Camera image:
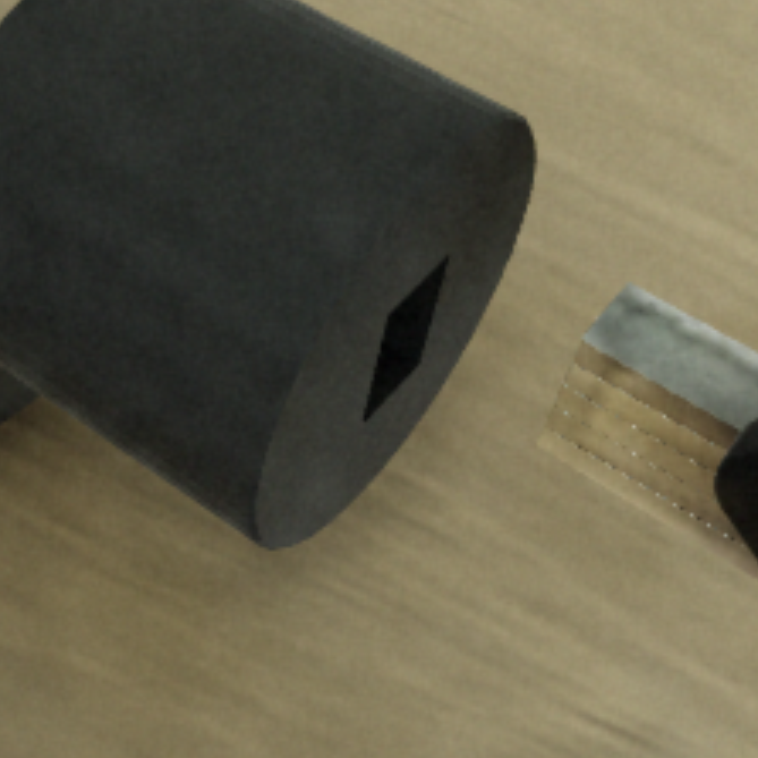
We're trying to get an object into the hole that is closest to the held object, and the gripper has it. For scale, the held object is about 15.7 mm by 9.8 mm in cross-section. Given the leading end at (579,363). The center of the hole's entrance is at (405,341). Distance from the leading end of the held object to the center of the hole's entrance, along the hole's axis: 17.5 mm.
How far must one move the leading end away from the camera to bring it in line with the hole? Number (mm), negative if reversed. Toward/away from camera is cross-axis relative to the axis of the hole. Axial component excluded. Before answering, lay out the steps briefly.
Leading end at (579,363), hole at (405,341)
Gap along the axis ≈ 17.5 mm
Pushed straight in, it lands at (427,276)
Its miss has a component of 13.2 px closer to the camera
Scale that way ≈ 2.66 px/mm
Offset = 13.2 / 2.66 = 5.0 mm
Answer: 5.0
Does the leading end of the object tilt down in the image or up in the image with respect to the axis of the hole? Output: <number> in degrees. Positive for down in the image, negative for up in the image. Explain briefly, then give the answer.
Leading end at (579,363)
10 mm back along its center line: (671,417)
If it were straight, that would be at (671,417)
The difference has a component of 0.1 px down in the image
At about 10.67 px/mm, that's 0.1 / 10.67 = 0.0 mm
Its tail end leans asin(0.0 / 10) = 0° that way
Answer: 0
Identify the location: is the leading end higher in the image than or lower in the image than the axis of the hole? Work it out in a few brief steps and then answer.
Leading end at (579,363), hole at (405,341)
Gap along the axis ≈ 17.5 mm
Pushed straight in, it lands at (427,276)
Its miss has a component of 67.1 px up in the image
Scale that way ≈ 9.76 px/mm
Offset = 67.1 / 9.76 = 6.9 mm
Answer: Higher
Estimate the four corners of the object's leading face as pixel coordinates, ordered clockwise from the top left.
(625,279), (580,390), (534,444), (578,333)
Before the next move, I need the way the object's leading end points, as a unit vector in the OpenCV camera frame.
[-0.80, -0.49, 0.34]
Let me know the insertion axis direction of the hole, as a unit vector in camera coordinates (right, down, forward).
[-0.80, -0.49, 0.34]
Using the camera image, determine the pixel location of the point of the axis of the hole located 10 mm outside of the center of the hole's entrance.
(486,389)
